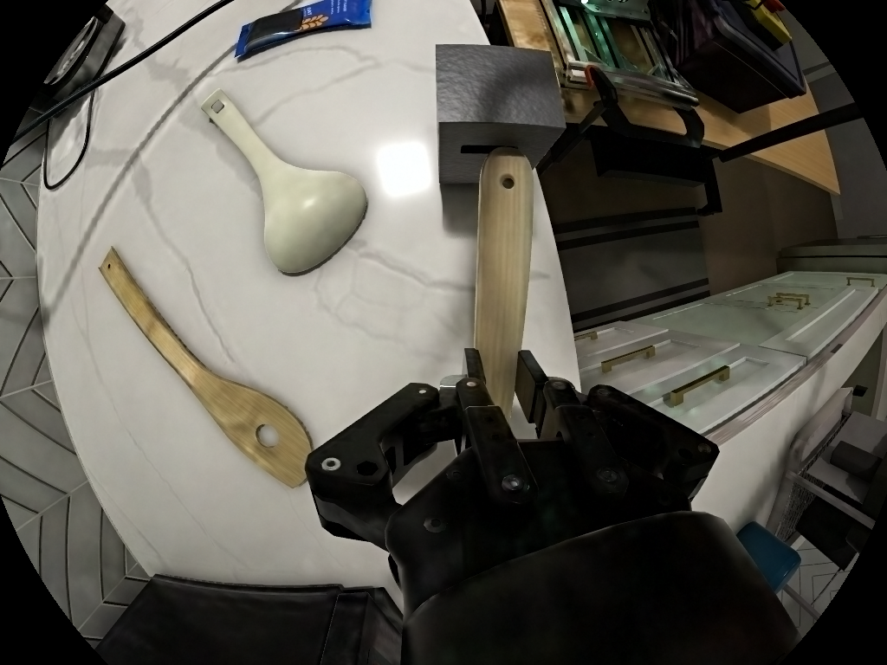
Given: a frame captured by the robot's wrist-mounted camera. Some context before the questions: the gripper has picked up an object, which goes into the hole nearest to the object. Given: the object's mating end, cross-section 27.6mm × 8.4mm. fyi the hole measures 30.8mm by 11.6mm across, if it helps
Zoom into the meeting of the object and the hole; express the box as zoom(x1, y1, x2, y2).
zoom(410, 70, 620, 280)
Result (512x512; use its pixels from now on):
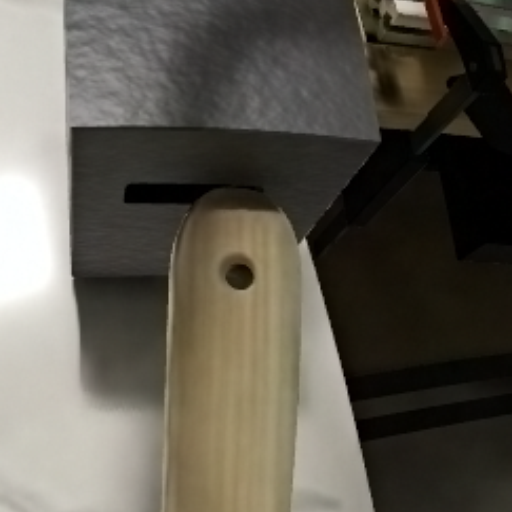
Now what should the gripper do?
Swing the object's back end 6 deg to the right, pivoting on its leading end. Shift the object 9.9 mm to the left and 5.2 mm further from the camera. Then slide it straight in.
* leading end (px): [238, 192]
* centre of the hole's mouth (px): [193, 194]
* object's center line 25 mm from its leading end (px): [234, 299]
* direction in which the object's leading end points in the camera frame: [0.07, -0.98, -0.16]
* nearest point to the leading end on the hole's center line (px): [194, 203]
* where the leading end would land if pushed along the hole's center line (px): [237, 182]
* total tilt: 6 deg
